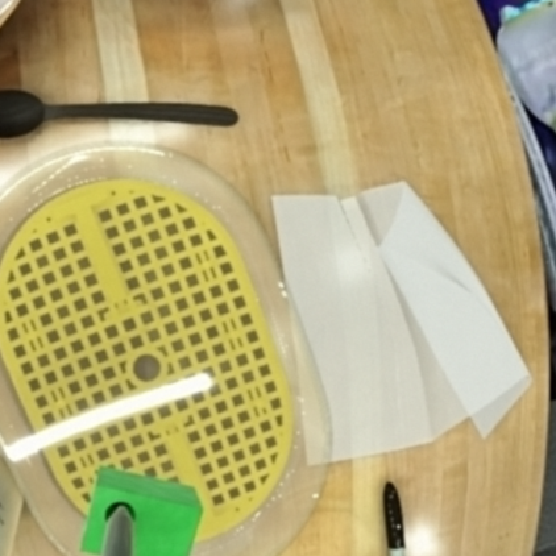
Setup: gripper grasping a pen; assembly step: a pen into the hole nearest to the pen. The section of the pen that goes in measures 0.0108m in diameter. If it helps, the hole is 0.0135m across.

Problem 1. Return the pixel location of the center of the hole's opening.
[120, 516]
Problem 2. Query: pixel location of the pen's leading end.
[122, 508]
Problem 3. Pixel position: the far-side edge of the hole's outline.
[120, 530]
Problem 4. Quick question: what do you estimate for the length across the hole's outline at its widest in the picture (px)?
31 px
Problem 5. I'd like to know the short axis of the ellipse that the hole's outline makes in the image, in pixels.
28 px
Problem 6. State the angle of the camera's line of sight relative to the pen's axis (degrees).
21.7 degrees
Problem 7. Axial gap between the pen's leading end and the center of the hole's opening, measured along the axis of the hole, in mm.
2 mm
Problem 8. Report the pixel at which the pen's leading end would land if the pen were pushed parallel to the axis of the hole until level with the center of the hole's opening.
[122, 506]
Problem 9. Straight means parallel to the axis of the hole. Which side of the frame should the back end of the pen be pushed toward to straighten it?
Right
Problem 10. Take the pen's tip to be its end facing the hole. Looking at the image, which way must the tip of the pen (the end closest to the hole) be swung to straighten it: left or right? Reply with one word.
left
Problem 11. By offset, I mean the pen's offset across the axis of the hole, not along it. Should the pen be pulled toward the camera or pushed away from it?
pushed
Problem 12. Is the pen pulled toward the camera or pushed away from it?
pulled
